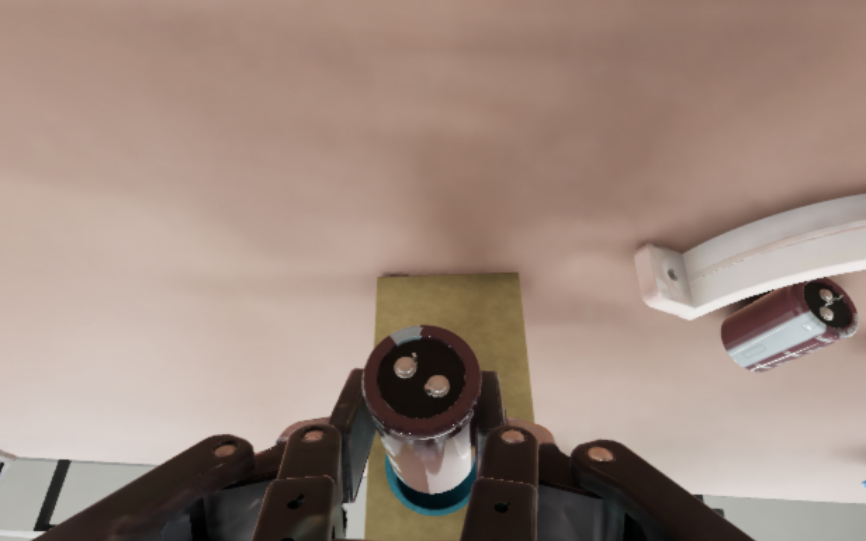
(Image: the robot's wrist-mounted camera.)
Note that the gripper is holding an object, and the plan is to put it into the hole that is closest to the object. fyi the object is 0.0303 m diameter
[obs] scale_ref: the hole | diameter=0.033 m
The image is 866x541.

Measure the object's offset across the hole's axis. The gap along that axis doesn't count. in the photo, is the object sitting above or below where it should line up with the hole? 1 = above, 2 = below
1
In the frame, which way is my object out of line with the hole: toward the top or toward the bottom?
top
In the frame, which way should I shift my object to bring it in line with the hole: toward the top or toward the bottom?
bottom
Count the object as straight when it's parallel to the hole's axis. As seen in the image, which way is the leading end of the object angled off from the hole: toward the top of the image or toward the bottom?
bottom
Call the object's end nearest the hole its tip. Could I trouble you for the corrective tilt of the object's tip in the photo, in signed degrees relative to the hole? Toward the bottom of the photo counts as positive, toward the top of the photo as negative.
-6°
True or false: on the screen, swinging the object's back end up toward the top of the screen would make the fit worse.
True
